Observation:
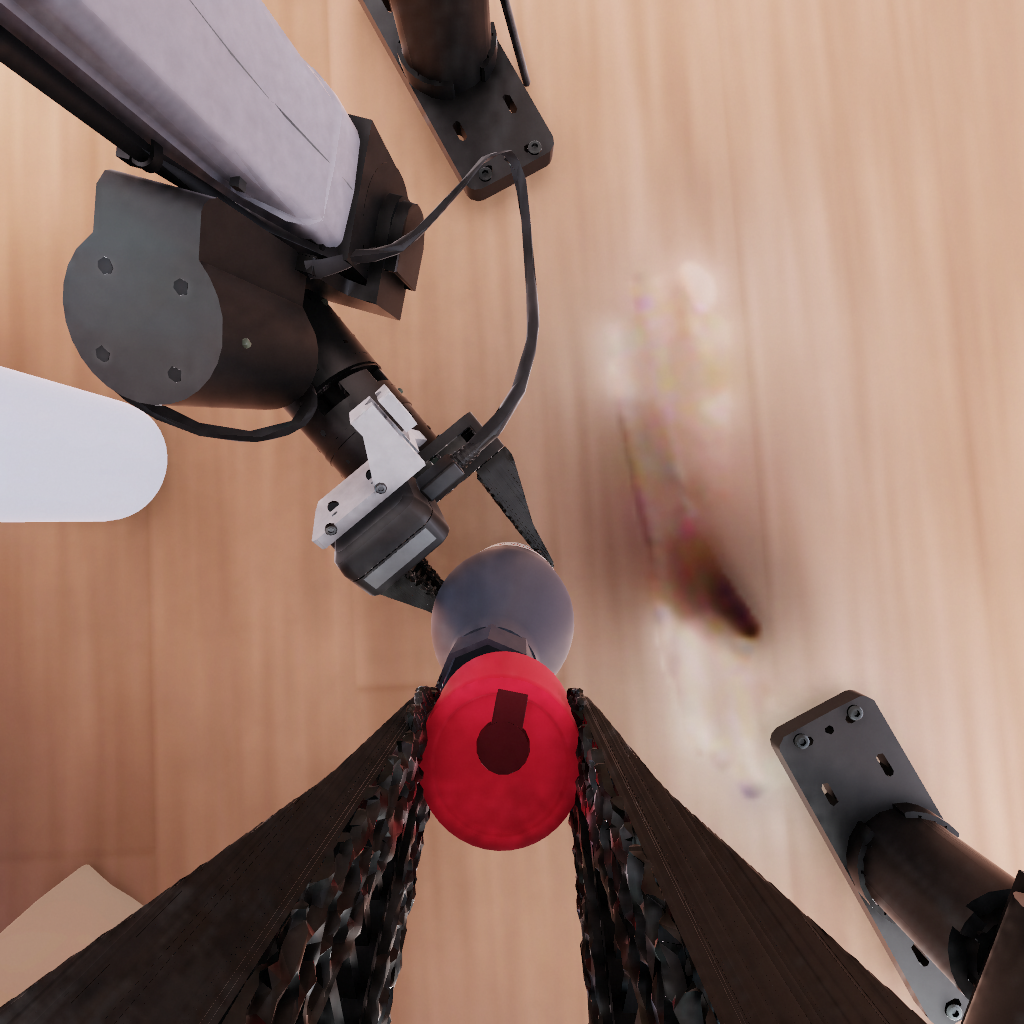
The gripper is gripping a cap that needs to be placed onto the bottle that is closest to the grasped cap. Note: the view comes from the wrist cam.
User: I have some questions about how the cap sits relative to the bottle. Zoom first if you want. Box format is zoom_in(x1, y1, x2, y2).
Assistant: zoom_in(330, 570, 620, 860)
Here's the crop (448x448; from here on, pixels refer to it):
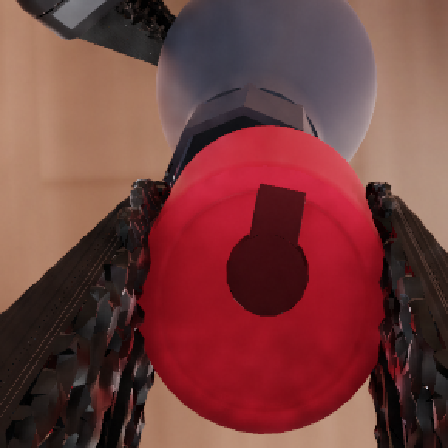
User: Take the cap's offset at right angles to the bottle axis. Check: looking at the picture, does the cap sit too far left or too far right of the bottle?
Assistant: Too far right
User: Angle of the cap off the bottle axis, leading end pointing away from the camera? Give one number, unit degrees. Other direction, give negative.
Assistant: 2
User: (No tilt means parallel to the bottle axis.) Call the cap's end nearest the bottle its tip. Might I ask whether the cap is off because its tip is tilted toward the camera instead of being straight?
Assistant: No
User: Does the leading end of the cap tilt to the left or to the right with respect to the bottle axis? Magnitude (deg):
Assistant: 0°
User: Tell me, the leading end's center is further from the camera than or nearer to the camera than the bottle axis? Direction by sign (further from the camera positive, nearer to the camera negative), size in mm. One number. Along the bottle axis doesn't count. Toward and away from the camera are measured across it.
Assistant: 4.1
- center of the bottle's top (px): (243, 192)
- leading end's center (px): (268, 232)
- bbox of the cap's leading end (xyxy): [164, 124, 374, 342]
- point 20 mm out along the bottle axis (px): (229, 257)
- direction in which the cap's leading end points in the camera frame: [0.02, 0.08, 1.00]
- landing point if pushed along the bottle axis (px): (269, 223)
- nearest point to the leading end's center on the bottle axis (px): (241, 199)
